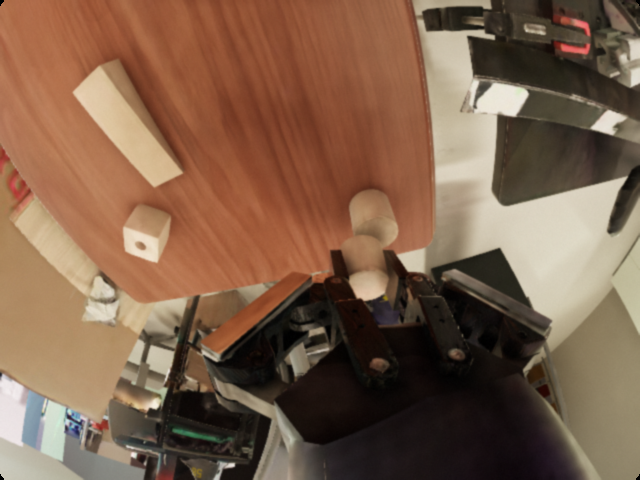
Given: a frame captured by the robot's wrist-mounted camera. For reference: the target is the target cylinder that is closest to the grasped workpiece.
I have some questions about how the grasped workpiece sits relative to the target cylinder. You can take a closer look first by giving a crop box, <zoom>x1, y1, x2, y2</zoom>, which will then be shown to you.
<zoom>310, 180, 430, 300</zoom>
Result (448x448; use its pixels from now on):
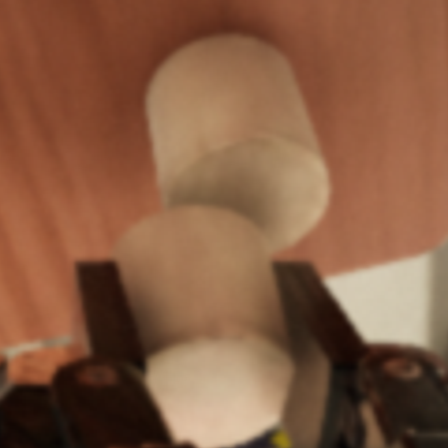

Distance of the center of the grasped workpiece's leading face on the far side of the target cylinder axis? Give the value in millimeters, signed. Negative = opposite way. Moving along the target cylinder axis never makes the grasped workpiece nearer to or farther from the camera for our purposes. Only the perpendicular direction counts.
9

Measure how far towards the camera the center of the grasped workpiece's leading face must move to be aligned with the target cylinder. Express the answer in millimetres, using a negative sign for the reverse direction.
9

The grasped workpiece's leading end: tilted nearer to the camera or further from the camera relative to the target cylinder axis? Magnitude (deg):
further, 2.6°

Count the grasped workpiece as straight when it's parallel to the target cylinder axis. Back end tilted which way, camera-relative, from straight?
Toward the camera.

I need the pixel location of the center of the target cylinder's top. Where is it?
(247,204)

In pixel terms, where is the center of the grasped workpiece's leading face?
(187,267)

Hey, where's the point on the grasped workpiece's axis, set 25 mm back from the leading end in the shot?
(207,378)

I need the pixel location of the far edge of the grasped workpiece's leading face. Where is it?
(200,321)

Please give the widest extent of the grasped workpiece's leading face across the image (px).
166 px

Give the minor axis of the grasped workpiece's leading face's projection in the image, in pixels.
116 px

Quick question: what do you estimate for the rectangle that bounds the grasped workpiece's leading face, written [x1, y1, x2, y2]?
[104, 204, 269, 323]

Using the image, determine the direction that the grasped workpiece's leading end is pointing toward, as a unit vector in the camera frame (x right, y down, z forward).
[-0.03, -0.67, 0.75]

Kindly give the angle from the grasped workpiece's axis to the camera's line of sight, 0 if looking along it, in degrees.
45.2°

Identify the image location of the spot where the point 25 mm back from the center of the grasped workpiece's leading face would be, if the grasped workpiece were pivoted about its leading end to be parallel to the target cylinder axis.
(207,382)

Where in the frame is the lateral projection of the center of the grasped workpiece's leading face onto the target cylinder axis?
(251,217)

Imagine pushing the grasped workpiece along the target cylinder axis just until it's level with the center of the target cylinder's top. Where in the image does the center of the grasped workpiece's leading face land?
(184,253)
